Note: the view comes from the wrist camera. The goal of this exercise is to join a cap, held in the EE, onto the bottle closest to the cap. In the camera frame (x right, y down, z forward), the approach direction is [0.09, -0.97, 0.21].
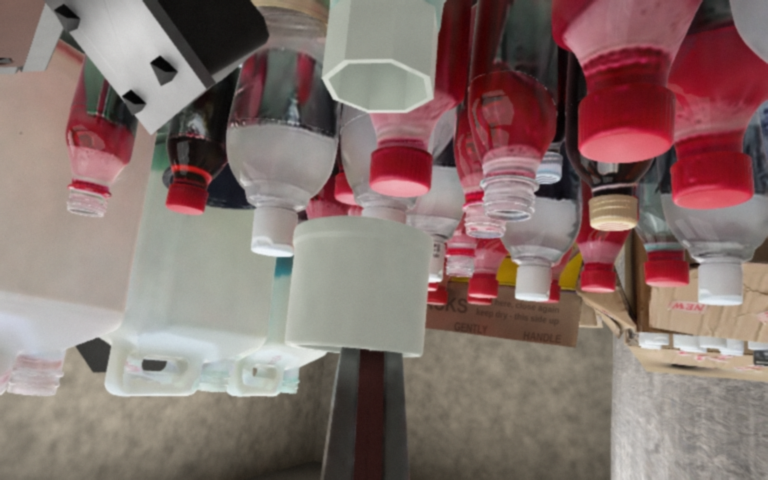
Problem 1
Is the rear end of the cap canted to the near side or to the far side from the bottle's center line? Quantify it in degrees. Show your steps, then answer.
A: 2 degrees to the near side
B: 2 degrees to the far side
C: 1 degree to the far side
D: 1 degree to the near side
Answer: If it were straight, the cap would be seen about 77° from end-on
It's seen about 75° from end-on
Its rear end leans 77 - 75 = 2° to the near side, so its leading end points to the far side
Answer: A
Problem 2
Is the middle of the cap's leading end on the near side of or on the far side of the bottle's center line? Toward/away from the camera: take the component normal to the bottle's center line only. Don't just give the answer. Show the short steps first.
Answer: Leading end at (364, 233), bottle at (378, 88)
Gap along the axis ≈ 32.3 mm
Pushed straight on, it lands at (377, 101)
Its miss has a component of 12.8 px to the far side
Scale that way ≈ 2.05 px/mm
Offset = 12.8 / 2.05 = 6.2 mm
Answer: far side
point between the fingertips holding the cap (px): (365, 369)
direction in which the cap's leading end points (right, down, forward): [0.08, -0.96, 0.26]
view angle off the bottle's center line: 62 degrees
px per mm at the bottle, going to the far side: 2.2
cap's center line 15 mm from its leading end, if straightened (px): (358, 300)
